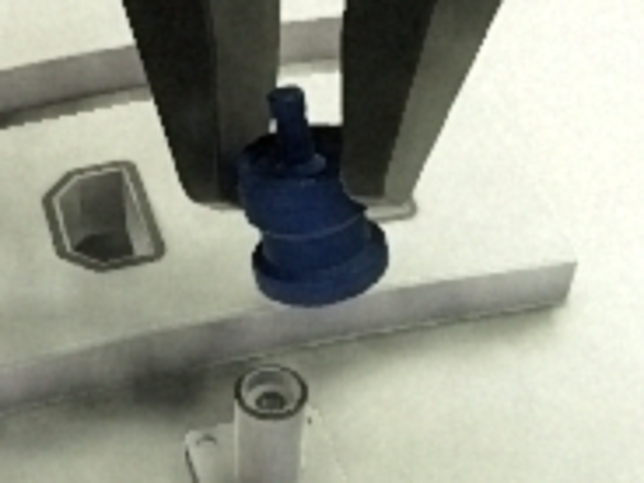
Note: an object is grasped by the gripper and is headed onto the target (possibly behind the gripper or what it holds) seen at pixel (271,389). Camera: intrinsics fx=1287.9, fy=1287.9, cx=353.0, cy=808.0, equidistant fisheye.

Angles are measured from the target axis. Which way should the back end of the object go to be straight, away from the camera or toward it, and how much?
Toward the camera, 10.2 degrees.
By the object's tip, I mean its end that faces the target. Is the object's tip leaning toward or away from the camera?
It's leaning toward the camera.
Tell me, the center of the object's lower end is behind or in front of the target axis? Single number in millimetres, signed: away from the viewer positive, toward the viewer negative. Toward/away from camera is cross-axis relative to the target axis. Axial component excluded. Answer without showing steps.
4.4
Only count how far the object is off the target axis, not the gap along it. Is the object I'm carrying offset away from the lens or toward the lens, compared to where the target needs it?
It's offset away from the lens.
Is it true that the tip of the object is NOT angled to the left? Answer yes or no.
yes
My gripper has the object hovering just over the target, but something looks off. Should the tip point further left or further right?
Further left.
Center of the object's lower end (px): [322, 270]
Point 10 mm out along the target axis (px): [273, 329]
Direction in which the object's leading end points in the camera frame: [0.15, 0.53, 0.83]
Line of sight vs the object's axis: 57.1 degrees
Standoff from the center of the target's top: 15.1 mm
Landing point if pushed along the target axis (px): [315, 363]
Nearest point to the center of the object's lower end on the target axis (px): [274, 297]
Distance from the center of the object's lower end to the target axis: 6.6 mm
